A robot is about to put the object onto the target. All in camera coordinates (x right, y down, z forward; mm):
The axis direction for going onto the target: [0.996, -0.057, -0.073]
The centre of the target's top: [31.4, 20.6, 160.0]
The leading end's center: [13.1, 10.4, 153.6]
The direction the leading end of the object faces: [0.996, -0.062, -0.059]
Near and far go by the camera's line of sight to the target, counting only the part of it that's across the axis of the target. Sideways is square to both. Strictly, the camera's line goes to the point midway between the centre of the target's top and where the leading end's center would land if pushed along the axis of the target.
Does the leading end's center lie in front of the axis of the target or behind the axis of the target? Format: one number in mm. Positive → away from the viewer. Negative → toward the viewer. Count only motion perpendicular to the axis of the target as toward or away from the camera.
-9
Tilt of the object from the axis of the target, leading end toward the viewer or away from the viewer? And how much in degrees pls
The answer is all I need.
away, 1°
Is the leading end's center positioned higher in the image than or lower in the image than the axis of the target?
higher
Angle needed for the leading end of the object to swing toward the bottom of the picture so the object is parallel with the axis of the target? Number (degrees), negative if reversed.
0
